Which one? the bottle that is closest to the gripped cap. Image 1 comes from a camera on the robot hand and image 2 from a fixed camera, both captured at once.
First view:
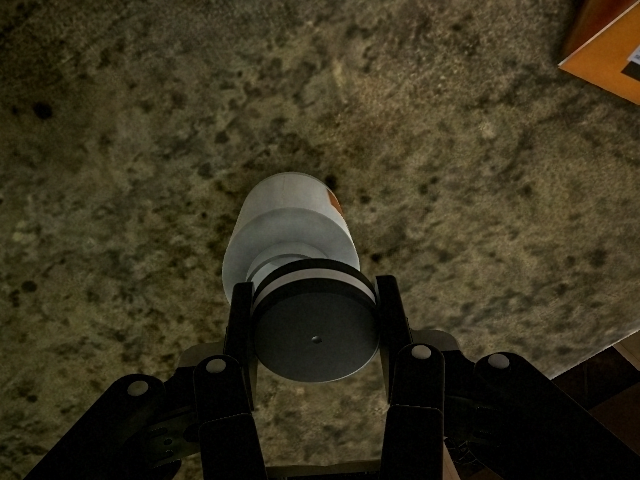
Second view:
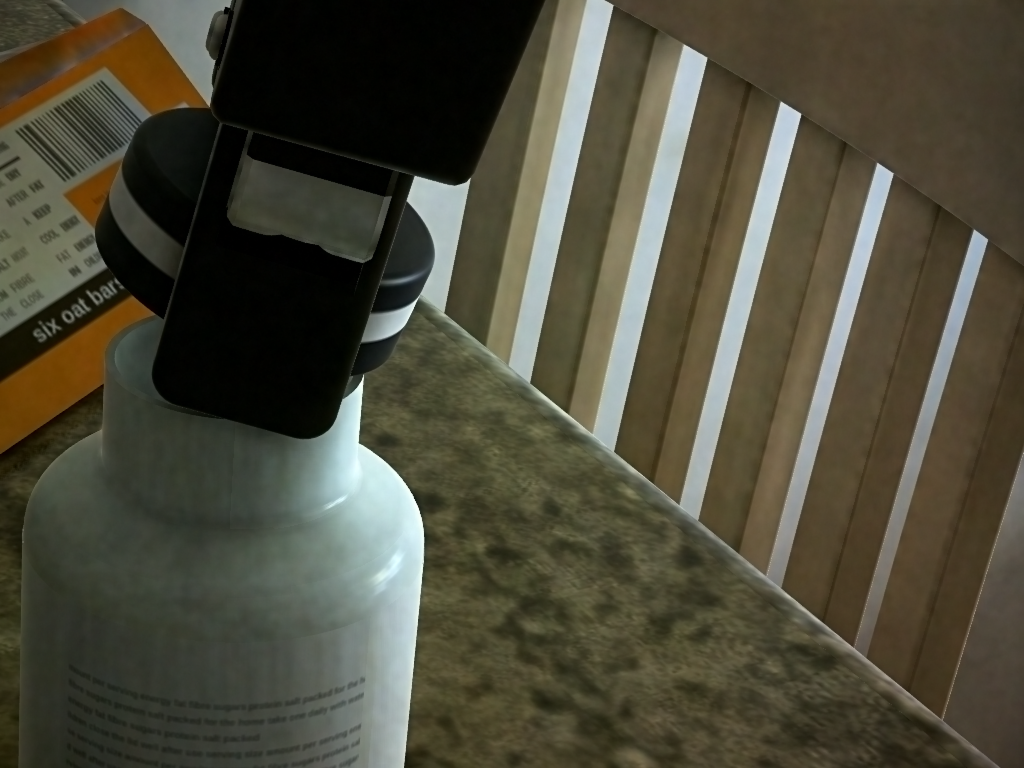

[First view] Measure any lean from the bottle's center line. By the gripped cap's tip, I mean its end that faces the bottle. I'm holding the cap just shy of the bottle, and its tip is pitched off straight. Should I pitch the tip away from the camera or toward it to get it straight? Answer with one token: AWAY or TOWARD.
AWAY
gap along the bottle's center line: 6.6 mm
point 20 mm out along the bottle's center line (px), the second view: (243,209)
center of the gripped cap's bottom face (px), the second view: (245,286)
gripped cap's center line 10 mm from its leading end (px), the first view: (316,329)
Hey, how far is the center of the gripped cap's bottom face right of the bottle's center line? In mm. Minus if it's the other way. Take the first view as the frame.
7.4
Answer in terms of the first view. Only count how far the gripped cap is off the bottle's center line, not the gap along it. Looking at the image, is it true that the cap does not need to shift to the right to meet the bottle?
Yes
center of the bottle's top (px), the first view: (291,299)
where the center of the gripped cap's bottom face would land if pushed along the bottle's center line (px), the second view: (242,335)
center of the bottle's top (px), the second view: (235,360)
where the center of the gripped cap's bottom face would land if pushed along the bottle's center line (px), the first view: (314,299)
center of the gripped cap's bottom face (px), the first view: (314,307)
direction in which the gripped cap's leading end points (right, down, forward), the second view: [-0.42, 0.81, 0.41]
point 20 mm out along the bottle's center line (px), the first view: (291,325)
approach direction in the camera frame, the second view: [-0.10, 0.89, 0.44]
